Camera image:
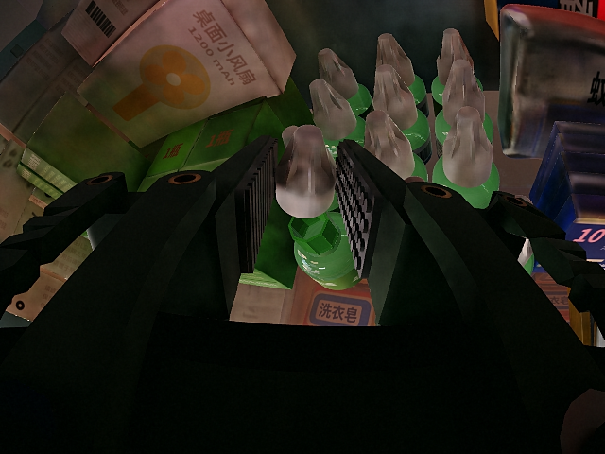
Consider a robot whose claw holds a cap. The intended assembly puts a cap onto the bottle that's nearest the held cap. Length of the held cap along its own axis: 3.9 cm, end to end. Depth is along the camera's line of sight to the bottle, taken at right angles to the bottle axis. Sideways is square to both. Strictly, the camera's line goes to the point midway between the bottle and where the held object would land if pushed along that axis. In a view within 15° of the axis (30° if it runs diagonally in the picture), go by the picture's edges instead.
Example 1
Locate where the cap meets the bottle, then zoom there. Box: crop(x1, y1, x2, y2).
crop(200, 130, 350, 280)
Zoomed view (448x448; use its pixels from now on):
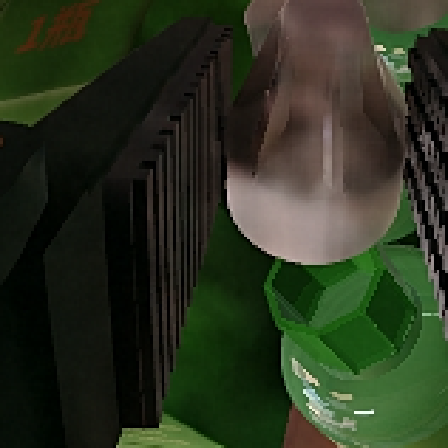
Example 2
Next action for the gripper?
Tilt the cap's back end 21° left and 16° away from the camera, pivoting on its lower end. Shift the cap 7.7 mm left and 5.9 mm towards the camera. Then guide it straight on.
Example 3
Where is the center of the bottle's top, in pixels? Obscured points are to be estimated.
(322, 277)
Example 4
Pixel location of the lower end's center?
(313, 190)
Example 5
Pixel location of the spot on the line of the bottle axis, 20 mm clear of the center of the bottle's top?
(266, 213)
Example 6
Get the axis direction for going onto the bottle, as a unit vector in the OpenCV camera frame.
[0.42, 0.45, 0.79]
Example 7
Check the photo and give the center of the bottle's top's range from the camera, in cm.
13.6 cm
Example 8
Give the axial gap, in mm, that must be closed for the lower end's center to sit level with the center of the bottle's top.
11.1 mm
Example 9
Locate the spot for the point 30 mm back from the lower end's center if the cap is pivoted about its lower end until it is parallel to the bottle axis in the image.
(218, 69)
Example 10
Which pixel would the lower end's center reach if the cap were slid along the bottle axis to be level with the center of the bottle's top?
(340, 226)
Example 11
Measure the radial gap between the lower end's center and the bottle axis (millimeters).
9.7 mm
